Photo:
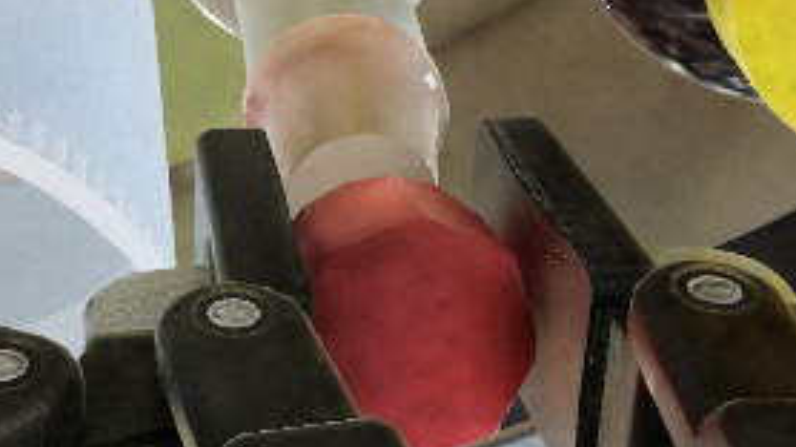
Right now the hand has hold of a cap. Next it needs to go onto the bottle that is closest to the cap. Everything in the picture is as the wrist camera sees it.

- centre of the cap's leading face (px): (380, 290)
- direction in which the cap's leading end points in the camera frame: [-0.07, -0.24, 0.97]
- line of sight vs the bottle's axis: 33°
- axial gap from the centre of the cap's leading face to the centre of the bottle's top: 25.2 mm

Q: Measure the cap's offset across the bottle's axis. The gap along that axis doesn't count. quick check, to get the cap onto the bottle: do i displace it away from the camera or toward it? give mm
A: away from the camera, 5.3 mm

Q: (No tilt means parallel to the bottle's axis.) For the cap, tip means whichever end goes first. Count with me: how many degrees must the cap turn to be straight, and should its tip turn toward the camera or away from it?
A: 13 degrees, toward the camera.

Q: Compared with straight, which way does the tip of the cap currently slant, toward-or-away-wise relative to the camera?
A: Away from the camera

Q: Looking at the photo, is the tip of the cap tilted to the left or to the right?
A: To the left.

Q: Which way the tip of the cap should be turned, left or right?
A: It should be turned to the right.
